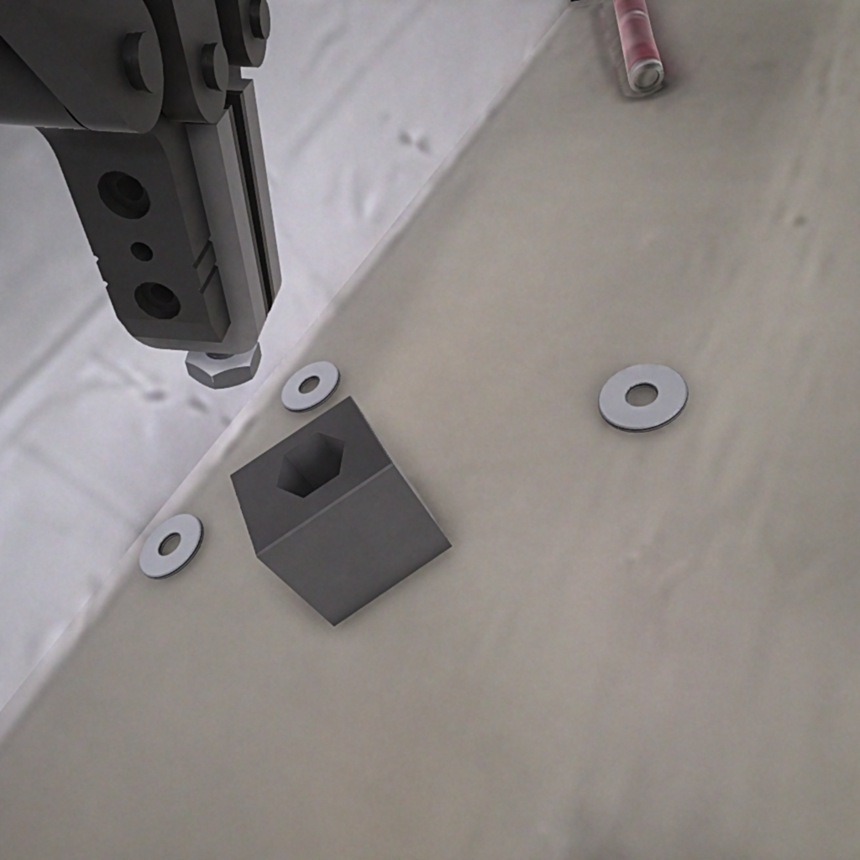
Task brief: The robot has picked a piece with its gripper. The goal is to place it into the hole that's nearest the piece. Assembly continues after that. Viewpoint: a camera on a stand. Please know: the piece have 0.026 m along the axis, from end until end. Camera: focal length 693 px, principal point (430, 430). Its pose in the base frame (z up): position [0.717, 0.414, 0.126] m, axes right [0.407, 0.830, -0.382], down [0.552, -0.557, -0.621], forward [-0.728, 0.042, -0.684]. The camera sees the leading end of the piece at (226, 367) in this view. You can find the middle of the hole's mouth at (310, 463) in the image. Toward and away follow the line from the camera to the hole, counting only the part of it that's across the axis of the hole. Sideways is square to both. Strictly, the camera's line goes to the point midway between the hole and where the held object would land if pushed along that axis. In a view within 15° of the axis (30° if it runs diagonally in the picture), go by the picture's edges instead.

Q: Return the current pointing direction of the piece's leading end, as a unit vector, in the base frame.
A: [-0.13, -0.38, -0.91]
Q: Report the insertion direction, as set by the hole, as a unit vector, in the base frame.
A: [0.00, 0.00, -1.00]
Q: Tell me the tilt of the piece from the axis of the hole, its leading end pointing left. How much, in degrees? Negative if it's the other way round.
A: 21
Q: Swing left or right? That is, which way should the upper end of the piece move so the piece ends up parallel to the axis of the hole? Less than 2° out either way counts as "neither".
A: Left
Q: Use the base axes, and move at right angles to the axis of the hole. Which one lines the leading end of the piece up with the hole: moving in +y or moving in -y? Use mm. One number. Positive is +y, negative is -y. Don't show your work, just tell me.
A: 0.6
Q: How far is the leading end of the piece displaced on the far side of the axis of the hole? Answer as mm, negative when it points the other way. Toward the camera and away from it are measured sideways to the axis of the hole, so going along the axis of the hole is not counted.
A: 2.0
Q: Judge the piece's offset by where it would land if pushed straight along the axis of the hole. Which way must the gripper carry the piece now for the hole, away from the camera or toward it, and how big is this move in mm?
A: Toward the camera, 2.0 mm.
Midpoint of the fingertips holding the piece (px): (201, 284)
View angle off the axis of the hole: 50°
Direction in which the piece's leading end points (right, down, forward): [-0.02, 0.71, 0.71]
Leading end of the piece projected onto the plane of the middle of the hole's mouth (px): (305, 460)
